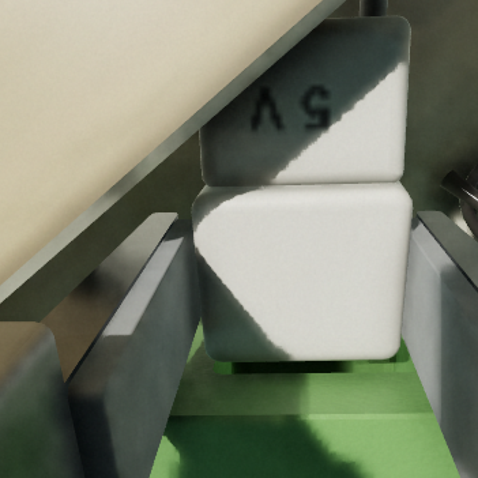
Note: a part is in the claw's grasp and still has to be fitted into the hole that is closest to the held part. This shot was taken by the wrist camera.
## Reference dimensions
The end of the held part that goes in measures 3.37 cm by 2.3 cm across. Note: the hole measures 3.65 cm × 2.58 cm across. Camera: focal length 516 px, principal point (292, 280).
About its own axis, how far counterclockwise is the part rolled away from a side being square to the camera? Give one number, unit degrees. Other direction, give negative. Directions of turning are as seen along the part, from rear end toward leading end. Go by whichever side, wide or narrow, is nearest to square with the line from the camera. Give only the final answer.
-1

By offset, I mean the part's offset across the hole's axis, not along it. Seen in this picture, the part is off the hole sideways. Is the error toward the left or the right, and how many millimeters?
Toward the left, 2.2 mm

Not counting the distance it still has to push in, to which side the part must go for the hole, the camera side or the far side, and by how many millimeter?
To the far side, 3.0 mm.

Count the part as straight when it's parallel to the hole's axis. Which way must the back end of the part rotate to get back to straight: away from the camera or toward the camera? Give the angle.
Away from the camera, 7°

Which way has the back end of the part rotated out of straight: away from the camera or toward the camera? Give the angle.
Toward the camera, 7°

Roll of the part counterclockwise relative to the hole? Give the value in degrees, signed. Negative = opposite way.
-1

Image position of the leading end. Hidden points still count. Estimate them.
(302, 331)

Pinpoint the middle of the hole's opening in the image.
(314, 341)

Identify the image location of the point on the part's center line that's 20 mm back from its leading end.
(300, 230)

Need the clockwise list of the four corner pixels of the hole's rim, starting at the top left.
(229, 318), (395, 316), (422, 371), (210, 374)

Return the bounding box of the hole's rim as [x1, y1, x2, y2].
[210, 316, 422, 374]

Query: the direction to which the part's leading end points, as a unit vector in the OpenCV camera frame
[0.03, 0.91, 0.41]

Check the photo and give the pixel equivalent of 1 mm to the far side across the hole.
2.1

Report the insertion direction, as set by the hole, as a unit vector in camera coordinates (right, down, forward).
[0.02, 0.95, 0.30]

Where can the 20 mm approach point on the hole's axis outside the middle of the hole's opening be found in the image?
(313, 242)

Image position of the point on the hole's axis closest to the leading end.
(314, 325)

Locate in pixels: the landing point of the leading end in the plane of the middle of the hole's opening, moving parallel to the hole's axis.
(302, 348)
